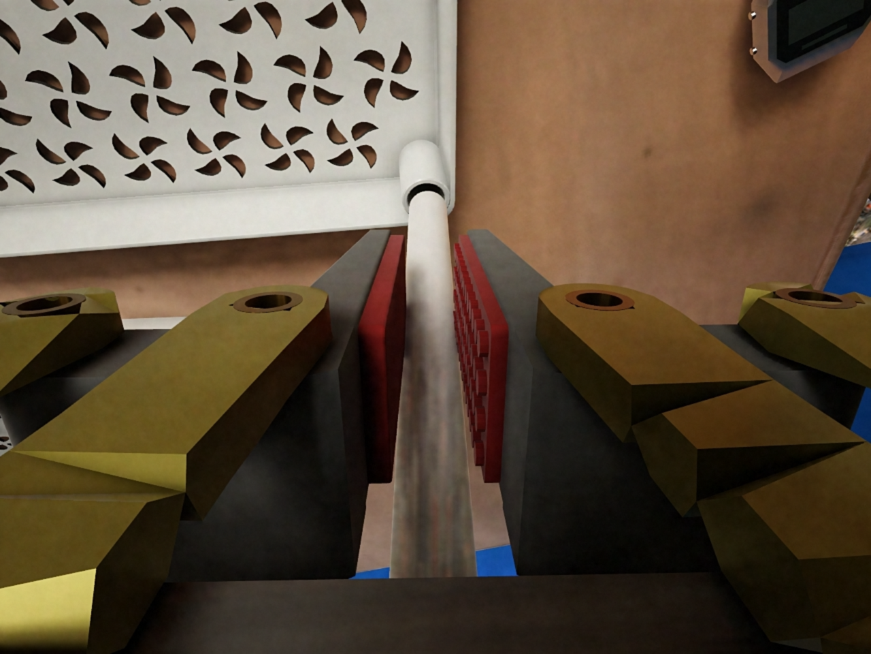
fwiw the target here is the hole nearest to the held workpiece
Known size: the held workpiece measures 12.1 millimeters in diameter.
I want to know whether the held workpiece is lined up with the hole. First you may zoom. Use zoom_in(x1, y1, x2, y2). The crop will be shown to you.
zoom_in(360, 150, 530, 320)
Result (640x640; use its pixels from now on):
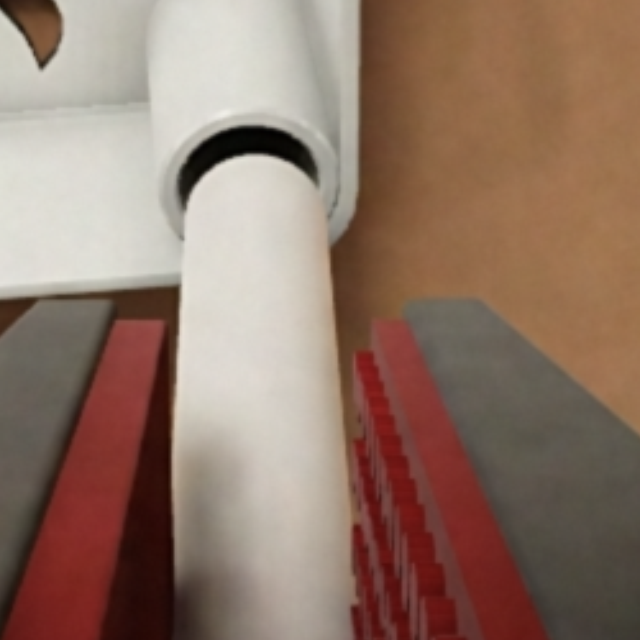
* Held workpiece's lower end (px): (255, 220)
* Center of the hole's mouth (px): (249, 189)
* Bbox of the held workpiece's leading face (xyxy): [185, 153, 325, 283]
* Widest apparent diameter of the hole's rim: 140 px
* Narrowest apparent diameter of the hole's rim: 117 px
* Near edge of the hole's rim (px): (241, 128)
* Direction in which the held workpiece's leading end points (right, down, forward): [-0.02, -0.63, 0.78]
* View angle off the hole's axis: 35°
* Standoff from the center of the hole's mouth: 4 mm
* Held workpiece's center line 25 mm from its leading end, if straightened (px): (282, 413)
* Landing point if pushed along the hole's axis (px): (251, 194)
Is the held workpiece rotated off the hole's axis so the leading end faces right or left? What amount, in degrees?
Right, 3°
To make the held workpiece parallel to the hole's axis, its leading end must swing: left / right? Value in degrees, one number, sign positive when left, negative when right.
3
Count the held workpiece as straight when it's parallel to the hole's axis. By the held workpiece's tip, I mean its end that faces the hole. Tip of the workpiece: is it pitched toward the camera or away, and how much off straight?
Away, 11°
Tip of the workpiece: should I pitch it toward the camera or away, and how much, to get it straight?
Toward, 11°
